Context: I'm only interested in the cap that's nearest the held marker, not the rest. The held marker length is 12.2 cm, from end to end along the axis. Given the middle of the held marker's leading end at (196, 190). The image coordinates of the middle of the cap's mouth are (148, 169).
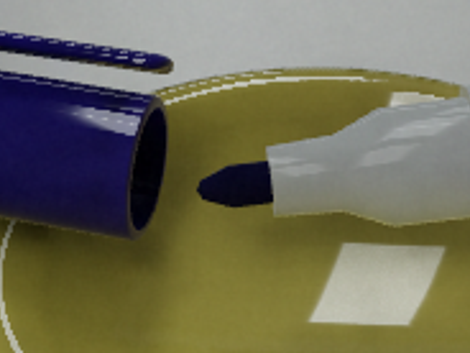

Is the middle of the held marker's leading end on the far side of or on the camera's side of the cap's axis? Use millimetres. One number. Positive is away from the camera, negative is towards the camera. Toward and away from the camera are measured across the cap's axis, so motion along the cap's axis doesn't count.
-8
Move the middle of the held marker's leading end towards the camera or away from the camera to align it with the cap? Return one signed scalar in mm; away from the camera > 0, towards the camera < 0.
8
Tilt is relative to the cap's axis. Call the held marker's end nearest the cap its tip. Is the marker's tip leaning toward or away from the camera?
It's leaning toward the camera.
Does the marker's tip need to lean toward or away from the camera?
It needs to lean away from the camera.
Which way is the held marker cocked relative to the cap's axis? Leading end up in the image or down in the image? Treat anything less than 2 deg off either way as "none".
Down
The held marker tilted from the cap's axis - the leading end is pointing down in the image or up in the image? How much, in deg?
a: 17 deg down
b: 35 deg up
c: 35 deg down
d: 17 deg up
a
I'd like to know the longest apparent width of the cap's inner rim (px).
124 px
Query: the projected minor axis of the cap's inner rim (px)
30 px
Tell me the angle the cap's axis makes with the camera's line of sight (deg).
76 deg
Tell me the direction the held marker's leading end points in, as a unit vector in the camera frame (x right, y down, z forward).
[-0.97, 0.13, -0.19]
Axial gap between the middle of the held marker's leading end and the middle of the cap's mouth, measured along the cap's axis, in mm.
7 mm
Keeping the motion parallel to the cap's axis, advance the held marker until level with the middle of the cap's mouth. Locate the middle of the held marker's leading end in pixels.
(126, 178)
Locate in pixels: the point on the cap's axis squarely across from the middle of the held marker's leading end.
(215, 180)
